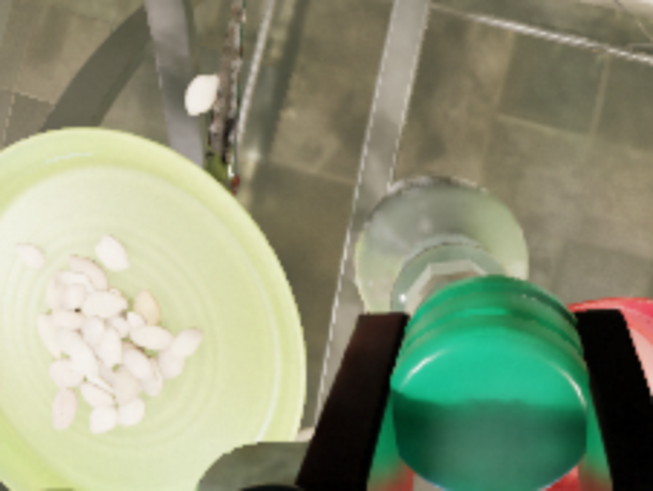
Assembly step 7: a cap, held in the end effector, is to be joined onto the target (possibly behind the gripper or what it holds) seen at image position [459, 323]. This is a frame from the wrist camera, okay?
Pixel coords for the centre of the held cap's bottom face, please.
[493, 358]

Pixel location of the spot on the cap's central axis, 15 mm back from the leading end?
[490, 419]

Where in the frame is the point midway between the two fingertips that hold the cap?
[493, 367]

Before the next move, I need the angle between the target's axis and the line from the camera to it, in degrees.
15 deg

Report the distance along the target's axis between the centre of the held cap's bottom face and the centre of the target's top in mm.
Hard to tell from nearly end-on: about 22 to 36 mm. A look from the side would settle it.

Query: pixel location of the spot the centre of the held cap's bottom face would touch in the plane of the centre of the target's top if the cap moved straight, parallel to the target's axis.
[471, 306]

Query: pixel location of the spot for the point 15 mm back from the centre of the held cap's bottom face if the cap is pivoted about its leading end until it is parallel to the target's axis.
[509, 394]

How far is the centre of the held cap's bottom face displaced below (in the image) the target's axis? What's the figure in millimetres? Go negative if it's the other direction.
-3.1

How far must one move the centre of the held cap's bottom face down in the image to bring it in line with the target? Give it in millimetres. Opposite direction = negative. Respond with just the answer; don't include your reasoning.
3.1

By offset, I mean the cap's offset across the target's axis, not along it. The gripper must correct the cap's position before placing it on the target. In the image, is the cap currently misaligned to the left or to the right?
To the right

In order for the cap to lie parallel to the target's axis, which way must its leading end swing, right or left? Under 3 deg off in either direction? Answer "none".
Left

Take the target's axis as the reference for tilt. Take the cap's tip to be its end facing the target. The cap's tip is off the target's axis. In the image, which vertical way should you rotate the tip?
Down
